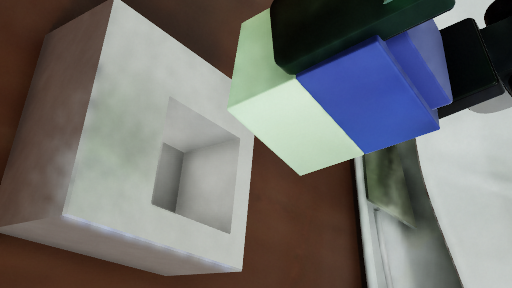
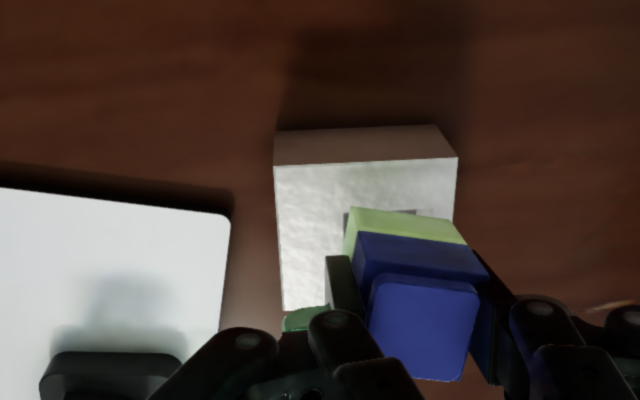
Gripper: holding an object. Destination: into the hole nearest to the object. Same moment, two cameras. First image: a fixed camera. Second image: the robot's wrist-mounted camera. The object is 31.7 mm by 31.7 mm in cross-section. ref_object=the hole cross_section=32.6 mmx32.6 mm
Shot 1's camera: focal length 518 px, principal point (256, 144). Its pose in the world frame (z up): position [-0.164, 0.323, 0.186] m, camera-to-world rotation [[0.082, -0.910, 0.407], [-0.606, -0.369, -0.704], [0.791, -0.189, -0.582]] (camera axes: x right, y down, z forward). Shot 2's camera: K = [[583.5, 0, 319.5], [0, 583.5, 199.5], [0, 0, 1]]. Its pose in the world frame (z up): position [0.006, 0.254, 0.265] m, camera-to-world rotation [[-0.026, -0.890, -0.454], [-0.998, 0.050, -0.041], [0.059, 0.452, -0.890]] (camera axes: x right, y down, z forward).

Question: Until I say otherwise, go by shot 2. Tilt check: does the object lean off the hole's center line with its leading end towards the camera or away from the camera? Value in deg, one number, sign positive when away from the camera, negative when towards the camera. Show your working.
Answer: Leading end at (390, 258)
30 mm back along its center line: (408, 305)
If it were straight, that would be at (408, 318)
The difference has a component of 11.1 px towards the camera
At about 2.91 px/mm, that's 11.1 / 2.91 = 3.8 mm
Its tail end leans asin(3.8 / 30) = 7° that way, so its leading end points away from the camera
So: 7

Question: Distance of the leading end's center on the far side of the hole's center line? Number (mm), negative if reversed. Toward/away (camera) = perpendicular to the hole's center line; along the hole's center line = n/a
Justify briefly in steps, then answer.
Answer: Shot 2: leading end at (390, 258), hole at (387, 249)
Shot 1: leading end at (270, 99), hole at (200, 167)
Let g be the gap along the axis, d the offset away from shot 2's camera, and s the offset to the right in shot 2
s ≈ 0.1 mm
In shot 2 it looks 3.0 mm out along the axis: 0.55 g + 0.84 d = 3.0
In shot 1 it looks 22.4 mm out along the axis: 0.74 g - 0.15 d + 0.65 s = 22.4
Solving: g = 27.3 mm, d = -14.3 mm
So: -14.3

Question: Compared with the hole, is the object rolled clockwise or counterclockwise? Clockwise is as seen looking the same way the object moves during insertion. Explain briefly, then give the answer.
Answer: Across its leading end, its midline runs from (341, 252) to (438, 264)
Matched to the hole, that would run from (340, 261) to (439, 255)
So it's rolled about 11° clockwise
So: Clockwise

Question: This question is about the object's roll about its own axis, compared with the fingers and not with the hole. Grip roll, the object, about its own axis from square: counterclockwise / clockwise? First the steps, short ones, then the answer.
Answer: Across its leading end, its midline runs from (341, 252) to (438, 264)
Square in the fingers, that would run from (340, 260) to (439, 256)
So it's rolled about 10° clockwise
So: Clockwise
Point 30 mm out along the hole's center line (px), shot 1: (283, 148)
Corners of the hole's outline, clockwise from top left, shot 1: (169, 95), (240, 138), (230, 234), (150, 204)
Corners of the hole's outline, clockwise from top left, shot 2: (343, 213), (433, 208), (428, 283), (343, 288)
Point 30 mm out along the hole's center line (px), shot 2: (402, 298)
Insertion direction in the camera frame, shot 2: [-0.06, -0.45, 0.89]
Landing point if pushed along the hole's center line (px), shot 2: (377, 217)
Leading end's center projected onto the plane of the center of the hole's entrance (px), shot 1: (198, 121)
